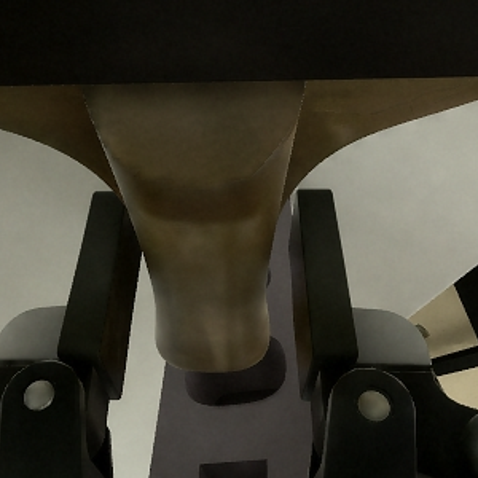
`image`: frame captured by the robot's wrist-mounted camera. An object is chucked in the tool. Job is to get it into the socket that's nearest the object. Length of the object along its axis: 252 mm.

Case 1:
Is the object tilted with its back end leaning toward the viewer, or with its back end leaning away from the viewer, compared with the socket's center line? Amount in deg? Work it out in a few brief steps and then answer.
If it were straight, the object would be seen about 43° from end-on
It's seen about 20° from end-on
Its back end leans 43 - 20 = 23° toward the viewer, so its leading end points away from the viewer
Final answer: 23° toward
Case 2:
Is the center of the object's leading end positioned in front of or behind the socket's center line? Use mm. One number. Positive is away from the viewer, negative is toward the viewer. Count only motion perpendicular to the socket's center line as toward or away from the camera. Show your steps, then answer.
Leading end at [212, 329], socket at [234, 367]
Gap along the axis ≈ 29.9 mm
Pushed straight in, it lands at [235, 387]
Its miss has a component of 18.8 px toward the viewer
Scale that way ≈ 2.44 px/mm
Offset = 18.8 / 2.44 = 7.7 mm
Final answer: -7.7
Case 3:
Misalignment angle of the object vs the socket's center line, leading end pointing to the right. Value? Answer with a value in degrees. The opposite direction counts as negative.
-6
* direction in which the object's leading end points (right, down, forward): [0.03, 0.50, 0.87]
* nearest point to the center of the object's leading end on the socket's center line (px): [212, 309]
